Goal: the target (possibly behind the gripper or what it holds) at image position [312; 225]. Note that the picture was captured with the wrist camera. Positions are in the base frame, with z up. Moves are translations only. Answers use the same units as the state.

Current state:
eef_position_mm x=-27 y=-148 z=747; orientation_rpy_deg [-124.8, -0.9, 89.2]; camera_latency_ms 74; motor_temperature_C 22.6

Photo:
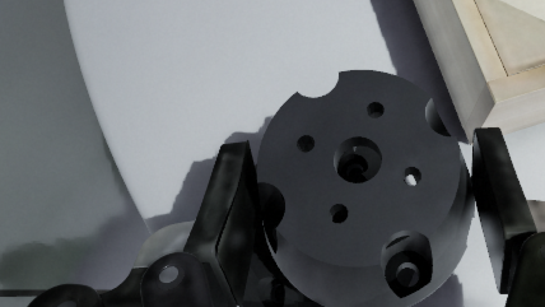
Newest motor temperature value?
22.6 C
